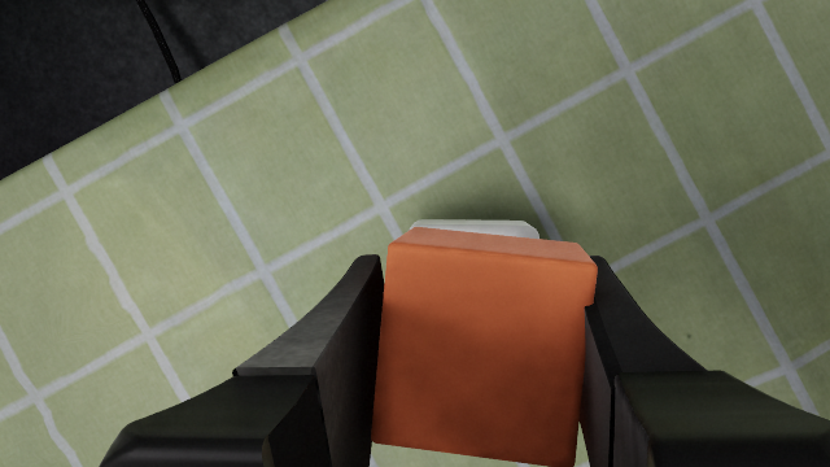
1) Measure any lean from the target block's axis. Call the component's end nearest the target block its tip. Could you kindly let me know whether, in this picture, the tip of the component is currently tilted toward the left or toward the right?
The tip is tilted toward the right.
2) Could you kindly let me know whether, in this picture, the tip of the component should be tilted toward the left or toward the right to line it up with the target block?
The tip should be tilted toward the left.
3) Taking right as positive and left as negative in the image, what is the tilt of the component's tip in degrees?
4°
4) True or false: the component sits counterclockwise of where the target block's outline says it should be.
False.
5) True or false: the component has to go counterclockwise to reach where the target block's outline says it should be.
True.
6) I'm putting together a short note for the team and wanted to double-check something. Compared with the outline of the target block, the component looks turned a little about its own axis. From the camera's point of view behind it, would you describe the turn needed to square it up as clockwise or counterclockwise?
Counterclockwise
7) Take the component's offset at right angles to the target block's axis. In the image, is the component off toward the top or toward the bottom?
Bottom
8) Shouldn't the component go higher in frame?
Yes
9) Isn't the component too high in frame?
No
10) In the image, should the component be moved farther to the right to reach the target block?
No
